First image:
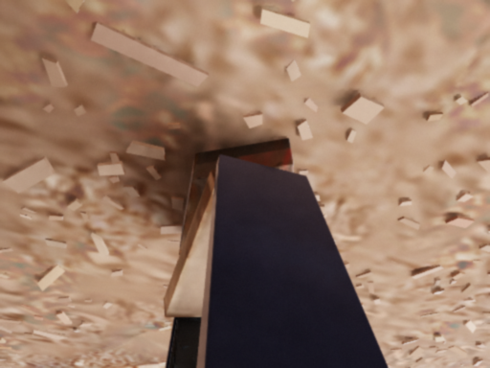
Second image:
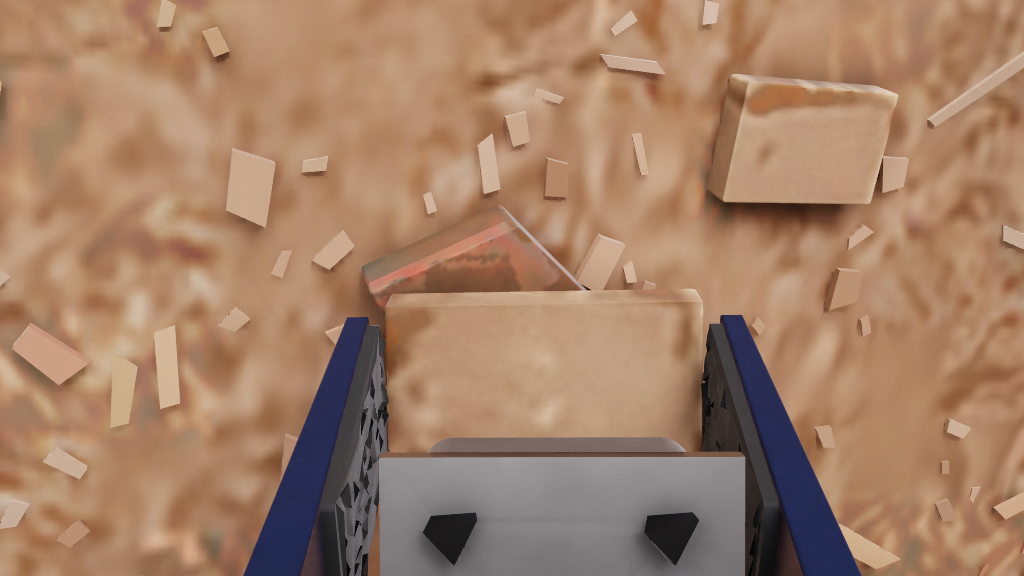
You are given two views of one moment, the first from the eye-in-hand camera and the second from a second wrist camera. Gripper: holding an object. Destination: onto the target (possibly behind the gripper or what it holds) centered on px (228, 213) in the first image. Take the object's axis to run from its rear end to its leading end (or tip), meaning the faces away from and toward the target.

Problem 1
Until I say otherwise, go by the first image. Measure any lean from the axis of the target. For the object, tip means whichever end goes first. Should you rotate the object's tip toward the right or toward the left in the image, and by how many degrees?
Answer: Toward the right, 10.9°

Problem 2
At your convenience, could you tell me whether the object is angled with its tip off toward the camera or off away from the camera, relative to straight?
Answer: Away

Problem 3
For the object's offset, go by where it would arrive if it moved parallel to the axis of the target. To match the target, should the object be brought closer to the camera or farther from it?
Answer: Farther

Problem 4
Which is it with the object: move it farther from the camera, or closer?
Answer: Move it farther from the camera, 1 mm.
